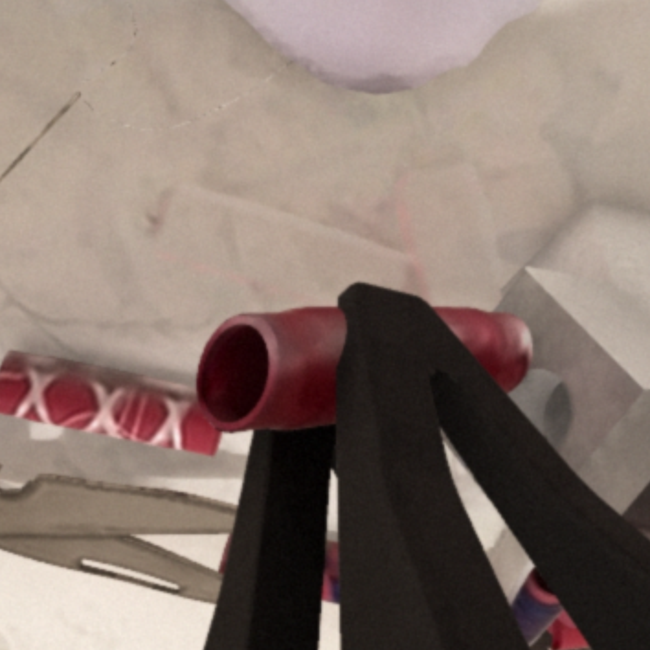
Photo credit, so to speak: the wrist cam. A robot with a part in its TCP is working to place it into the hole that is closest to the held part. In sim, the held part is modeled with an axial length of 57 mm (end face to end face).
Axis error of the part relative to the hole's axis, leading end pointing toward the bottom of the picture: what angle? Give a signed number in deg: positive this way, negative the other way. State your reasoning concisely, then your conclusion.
Leading end at [497, 354]
50 mm back along its center line: [278, 370]
If it were straight, that would be at [273, 341]
The difference has a component of 29.1 px toward the bottom of the picture
At about 8.26 px/mm, that's 29.1 / 8.26 = 3.5 mm
Its tail end leans asin(3.5 / 50) = 4° that way, so its leading end points toward the top of the picture
Answer: -4

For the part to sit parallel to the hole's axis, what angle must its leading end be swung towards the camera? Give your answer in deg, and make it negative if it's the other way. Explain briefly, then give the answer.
Leading end at [497, 354]
50 mm back along its center line: [278, 370]
If it were straight, that would be at [273, 341]
The difference has a component of 5.0 px nearer to the camera
At about 5.64 px/mm, that's 5.0 / 5.64 = 0.9 mm
Its tail end leans asin(0.9 / 50) = 1° that way, so its leading end points further from the camera
Answer: 1
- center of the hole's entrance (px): [530, 416]
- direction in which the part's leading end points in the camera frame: [0.61, 0.12, 0.78]
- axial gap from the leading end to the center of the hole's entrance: 12.0 mm
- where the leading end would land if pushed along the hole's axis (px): [535, 357]
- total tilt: 4°
